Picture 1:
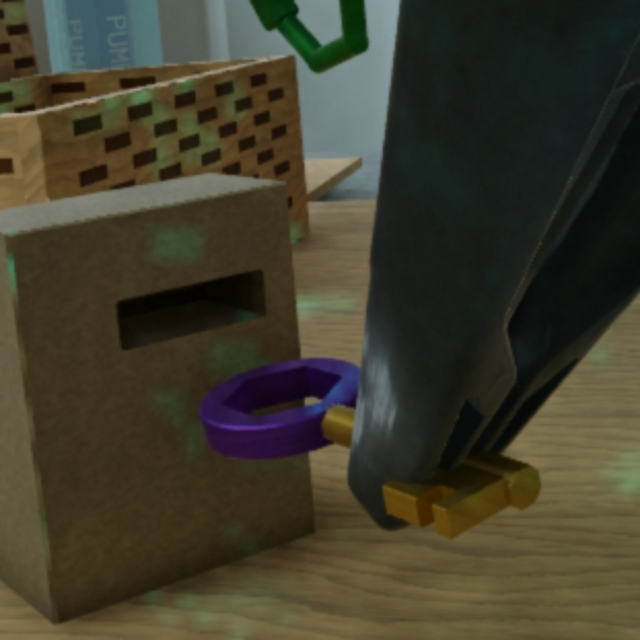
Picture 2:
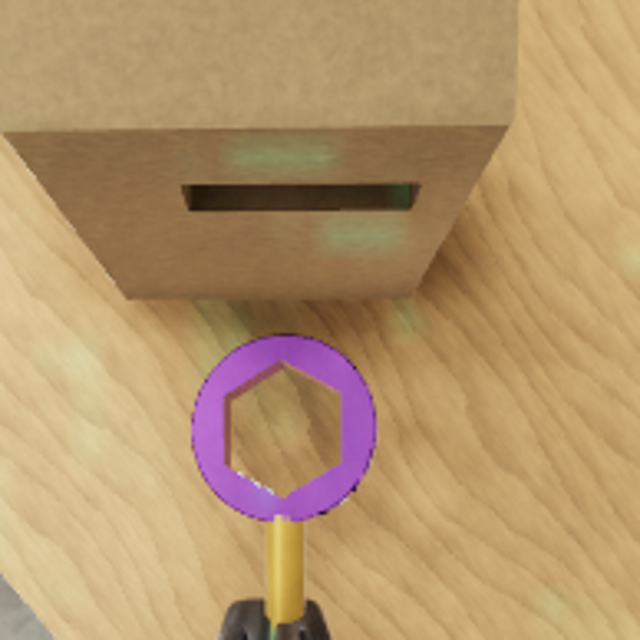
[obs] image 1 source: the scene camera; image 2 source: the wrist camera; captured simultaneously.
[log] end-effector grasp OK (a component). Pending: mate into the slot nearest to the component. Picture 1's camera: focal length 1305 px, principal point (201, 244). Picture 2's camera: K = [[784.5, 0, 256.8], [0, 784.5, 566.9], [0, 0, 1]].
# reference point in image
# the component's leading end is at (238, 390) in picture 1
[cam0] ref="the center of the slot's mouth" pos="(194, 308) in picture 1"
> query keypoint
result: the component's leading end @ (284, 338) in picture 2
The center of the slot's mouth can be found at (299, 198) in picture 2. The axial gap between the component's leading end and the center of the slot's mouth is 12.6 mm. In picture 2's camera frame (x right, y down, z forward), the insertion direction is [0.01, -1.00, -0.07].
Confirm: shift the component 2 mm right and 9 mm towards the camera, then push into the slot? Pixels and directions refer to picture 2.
No. Turn the component 8 deg clockwise, as seen from its rear end. Then make that move, and push it straight in.

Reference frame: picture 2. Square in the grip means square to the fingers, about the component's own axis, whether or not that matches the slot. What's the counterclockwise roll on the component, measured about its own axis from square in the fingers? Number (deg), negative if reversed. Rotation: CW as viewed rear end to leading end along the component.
7
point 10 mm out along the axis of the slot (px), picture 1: (231, 319)
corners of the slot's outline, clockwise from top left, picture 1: (115, 301), (262, 268), (267, 315), (121, 351)
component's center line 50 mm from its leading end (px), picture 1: (503, 481)
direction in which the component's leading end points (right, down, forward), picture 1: [-0.53, -0.09, 0.85]
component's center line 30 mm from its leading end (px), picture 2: (284, 589)
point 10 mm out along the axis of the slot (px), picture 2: (299, 294)
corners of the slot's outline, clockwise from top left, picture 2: (179, 185), (422, 182), (411, 210), (188, 211)
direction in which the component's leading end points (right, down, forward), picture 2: [0.00, -1.00, -0.06]
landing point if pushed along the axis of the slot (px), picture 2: (285, 229)
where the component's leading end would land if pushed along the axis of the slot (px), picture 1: (190, 372)
